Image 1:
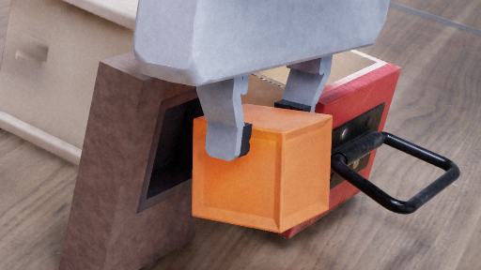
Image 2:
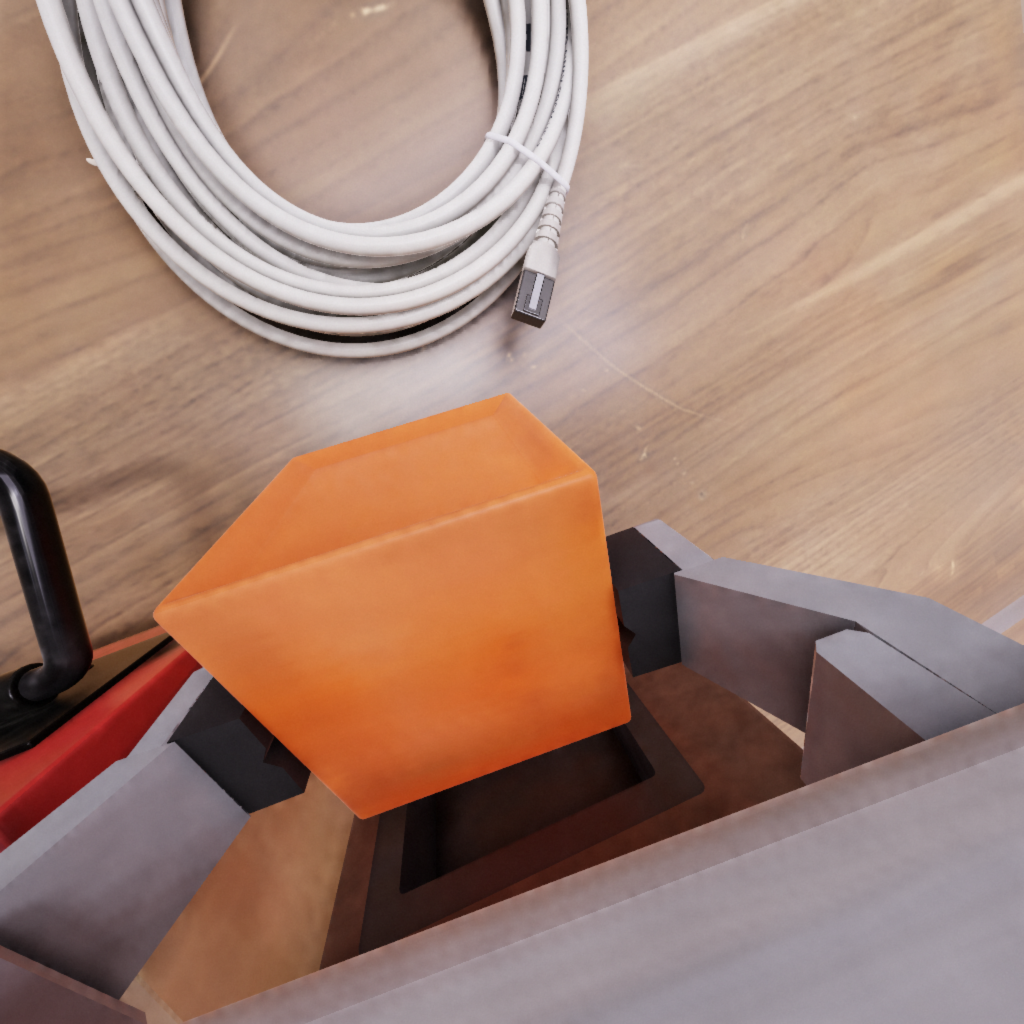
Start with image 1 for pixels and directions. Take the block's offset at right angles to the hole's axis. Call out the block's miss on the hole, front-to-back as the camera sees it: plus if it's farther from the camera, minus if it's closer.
-0.7 mm
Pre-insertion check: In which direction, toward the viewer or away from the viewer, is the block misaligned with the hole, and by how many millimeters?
Toward the viewer, 0.7 mm
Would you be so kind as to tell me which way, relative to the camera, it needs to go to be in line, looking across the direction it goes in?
Away from the camera
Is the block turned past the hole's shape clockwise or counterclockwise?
clockwise
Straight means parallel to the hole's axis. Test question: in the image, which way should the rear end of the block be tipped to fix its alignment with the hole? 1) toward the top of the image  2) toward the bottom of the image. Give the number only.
2
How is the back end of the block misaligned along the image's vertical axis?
Tilted up
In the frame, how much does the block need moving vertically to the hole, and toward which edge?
0.8 mm, toward the bottom edge
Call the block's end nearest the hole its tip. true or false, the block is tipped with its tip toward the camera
false
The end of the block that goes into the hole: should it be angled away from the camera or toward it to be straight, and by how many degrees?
Toward the camera, 8°
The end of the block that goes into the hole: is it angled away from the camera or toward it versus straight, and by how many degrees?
Away from the camera, 8°
